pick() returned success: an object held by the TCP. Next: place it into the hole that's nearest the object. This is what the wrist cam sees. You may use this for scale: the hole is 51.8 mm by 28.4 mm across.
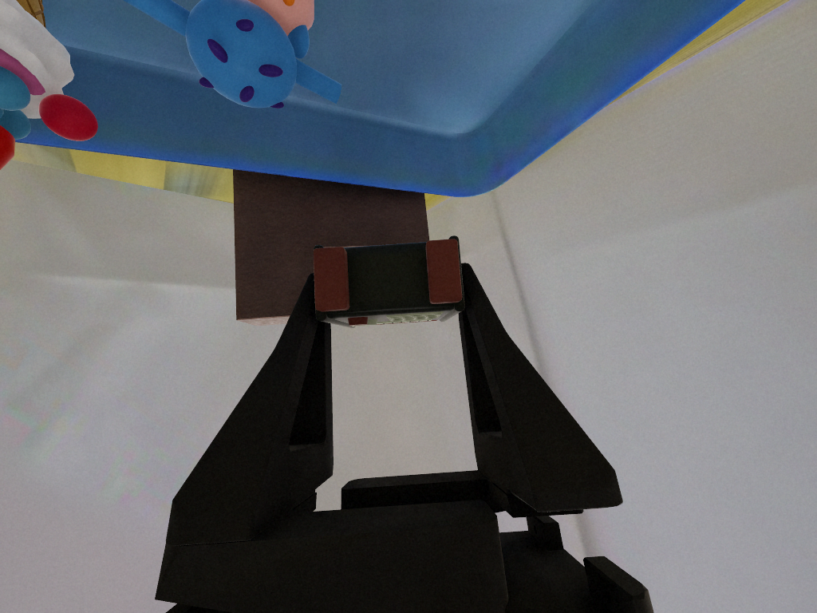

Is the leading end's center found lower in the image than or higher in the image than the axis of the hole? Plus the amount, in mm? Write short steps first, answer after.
Leading end at [396, 300], hole at [363, 269]
Gap along the axis ≈ 20.2 mm
Pushed straight in, it lands at [391, 306]
Its miss has a component of 35.8 px toward the bottom of the picture
Scale that way ≈ 1.69 px/mm
Offset = 35.8 / 1.69 = 21.2 mm
Answer: lower, 21.2 mm
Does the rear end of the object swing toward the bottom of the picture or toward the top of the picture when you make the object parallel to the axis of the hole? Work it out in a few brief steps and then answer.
Leading end at [396, 300]
50 mm back along its center line: [389, 282]
If it were straight, that would be at [415, 277]
The difference has a component of 5.2 px toward the bottom of the picture
At about 2.73 px/mm, that's 5.2 / 2.73 = 1.9 mm
Its rear end leans asin(1.9 / 50) = 2° that way, so its leading end points toward the top of the picture
Answer: up
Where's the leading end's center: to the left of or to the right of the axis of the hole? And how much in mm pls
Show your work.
Leading end at [396, 300], hole at [363, 269]
Gap along the axis ≈ 20.2 mm
Pushed straight in, it lands at [391, 306]
Its miss has a component of 29.0 px right
Scale that way ≈ 1.73 px/mm
Offset = 29.0 / 1.73 = 16.8 mm
Answer: right, 16.8 mm
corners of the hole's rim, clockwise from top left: [315, 247], [404, 244], [409, 290], [318, 296]
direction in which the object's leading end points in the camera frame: [0.01, 0.11, 0.99]
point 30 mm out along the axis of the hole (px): [365, 253]
